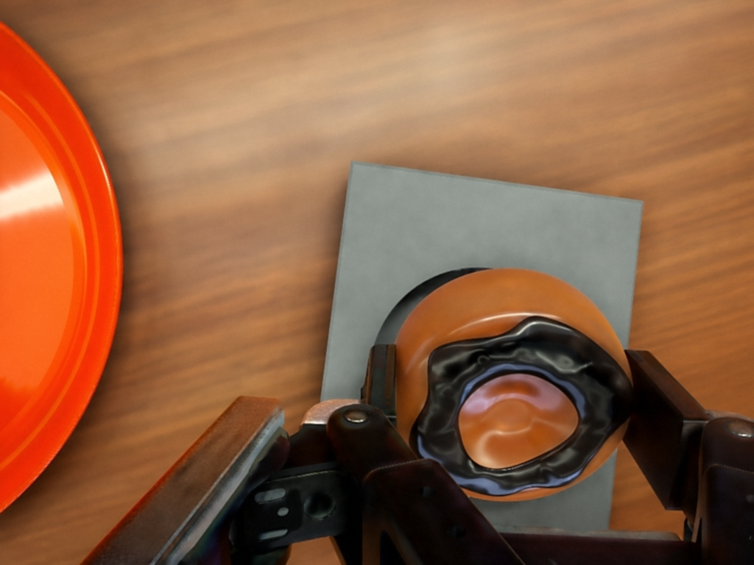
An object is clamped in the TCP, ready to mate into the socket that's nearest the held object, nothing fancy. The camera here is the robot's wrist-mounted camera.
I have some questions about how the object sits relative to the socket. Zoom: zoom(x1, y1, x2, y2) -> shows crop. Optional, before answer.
zoom(230, 105, 690, 565)
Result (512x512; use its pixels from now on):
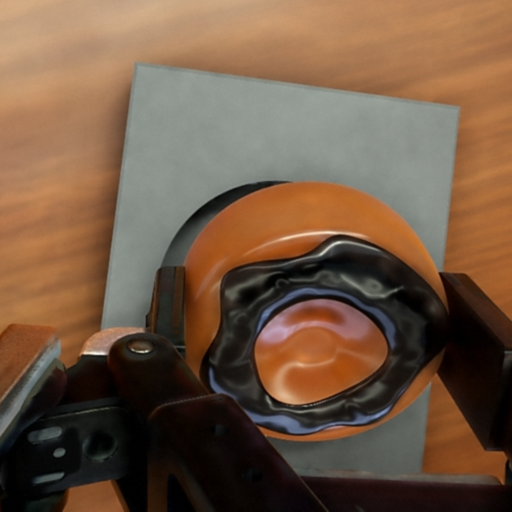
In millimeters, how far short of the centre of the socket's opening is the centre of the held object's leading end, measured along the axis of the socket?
Can't tell exactly when looking along the axis: probably 0 to 19 mm. A side view would help.
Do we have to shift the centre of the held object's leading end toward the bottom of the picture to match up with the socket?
yes
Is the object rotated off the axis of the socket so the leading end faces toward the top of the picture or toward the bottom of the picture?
up
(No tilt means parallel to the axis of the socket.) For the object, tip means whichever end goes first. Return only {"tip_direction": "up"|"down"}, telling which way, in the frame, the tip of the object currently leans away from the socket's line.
{"tip_direction": "up"}
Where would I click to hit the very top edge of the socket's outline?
[276, 180]
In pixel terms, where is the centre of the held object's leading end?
[300, 285]
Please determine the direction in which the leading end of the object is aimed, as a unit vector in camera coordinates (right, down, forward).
[0.04, -0.44, 0.90]
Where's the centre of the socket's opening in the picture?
[277, 302]
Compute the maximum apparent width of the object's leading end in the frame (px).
240
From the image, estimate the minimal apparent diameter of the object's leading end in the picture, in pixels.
198
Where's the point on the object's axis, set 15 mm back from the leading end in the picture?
[308, 322]
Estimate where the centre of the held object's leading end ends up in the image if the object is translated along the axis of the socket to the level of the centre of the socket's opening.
[285, 280]
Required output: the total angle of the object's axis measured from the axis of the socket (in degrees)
29
